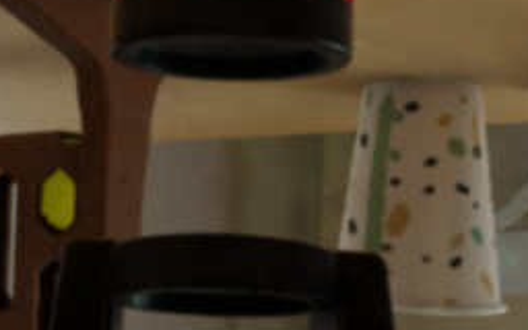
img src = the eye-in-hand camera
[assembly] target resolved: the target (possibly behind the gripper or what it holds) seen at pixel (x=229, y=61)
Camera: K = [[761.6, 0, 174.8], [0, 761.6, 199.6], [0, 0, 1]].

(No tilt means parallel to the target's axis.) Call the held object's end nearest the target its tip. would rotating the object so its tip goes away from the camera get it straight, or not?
no
